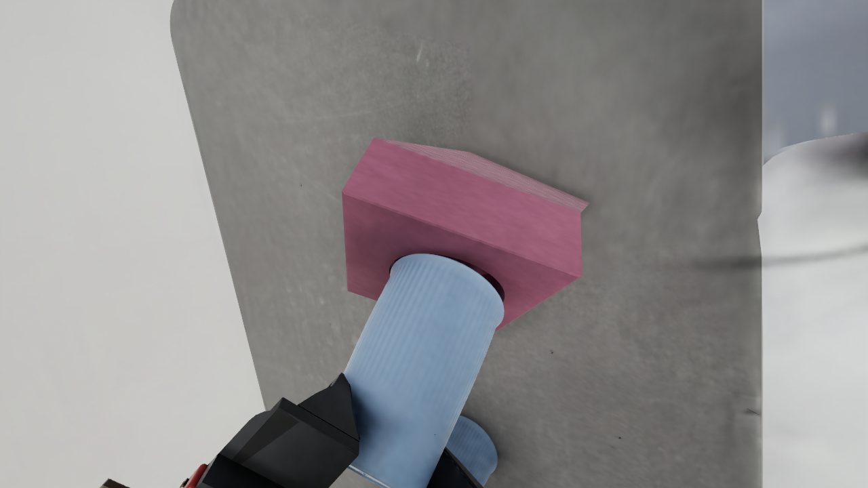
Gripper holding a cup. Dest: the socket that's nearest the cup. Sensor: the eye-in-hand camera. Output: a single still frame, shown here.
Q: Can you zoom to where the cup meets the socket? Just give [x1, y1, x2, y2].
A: [290, 68, 710, 488]
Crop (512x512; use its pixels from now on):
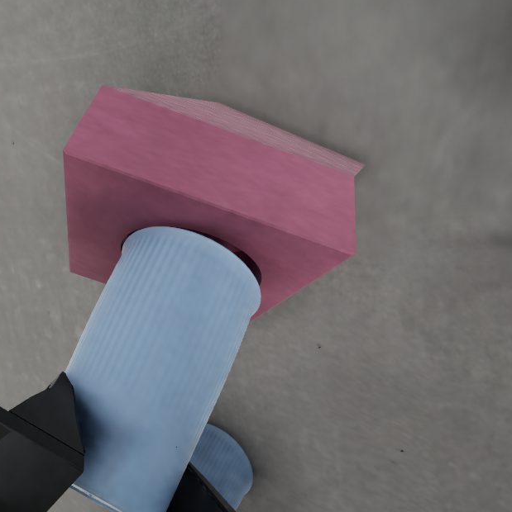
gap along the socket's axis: 9 mm
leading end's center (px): (188, 278)
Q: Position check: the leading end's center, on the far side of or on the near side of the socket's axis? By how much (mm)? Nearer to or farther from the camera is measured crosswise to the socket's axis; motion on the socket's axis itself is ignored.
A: near side, 5 mm
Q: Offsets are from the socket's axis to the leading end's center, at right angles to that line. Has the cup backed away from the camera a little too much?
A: No
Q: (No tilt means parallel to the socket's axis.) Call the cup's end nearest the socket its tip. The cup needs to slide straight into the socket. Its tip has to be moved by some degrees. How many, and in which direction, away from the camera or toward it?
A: 8 degrees, toward the camera.
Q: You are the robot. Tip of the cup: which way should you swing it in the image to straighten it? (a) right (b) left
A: b
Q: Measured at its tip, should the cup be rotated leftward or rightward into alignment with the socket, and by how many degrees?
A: Leftward, 8°
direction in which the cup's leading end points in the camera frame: [0.37, -0.67, 0.64]
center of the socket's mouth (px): (188, 267)
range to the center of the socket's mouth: 22.1 cm
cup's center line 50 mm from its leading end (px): (152, 357)
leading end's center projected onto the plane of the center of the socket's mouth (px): (191, 264)
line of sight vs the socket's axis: 64°
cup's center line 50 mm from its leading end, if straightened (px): (165, 367)
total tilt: 12°
